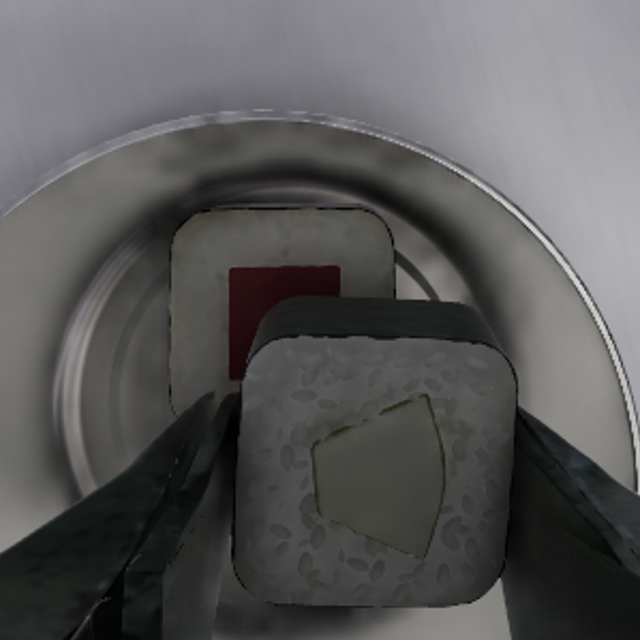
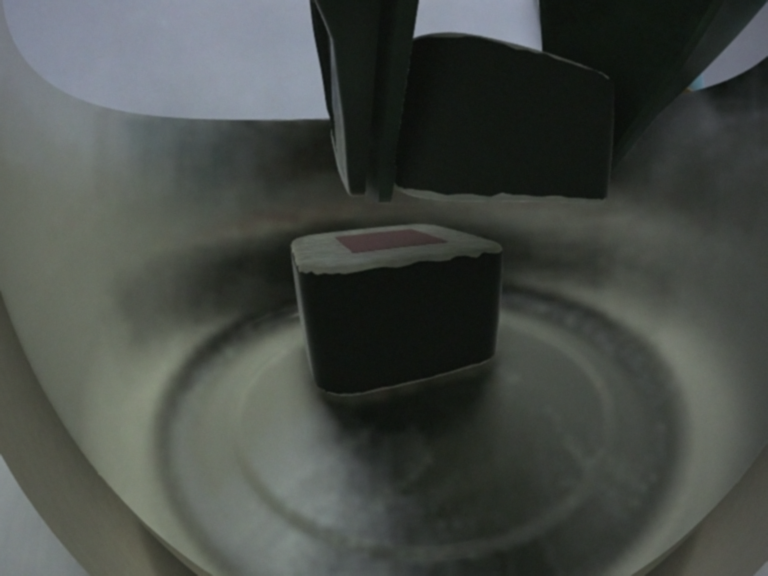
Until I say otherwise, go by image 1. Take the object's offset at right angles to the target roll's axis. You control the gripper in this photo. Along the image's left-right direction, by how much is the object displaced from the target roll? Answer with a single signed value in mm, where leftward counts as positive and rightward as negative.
-16 mm
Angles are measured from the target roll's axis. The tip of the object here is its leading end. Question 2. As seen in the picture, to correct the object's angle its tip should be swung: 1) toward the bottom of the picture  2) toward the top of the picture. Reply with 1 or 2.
1
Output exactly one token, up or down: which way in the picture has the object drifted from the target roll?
down
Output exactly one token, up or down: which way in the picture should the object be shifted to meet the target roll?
up
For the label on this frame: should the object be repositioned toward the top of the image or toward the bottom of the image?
Top
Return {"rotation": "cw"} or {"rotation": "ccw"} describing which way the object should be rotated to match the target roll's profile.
{"rotation": "ccw"}
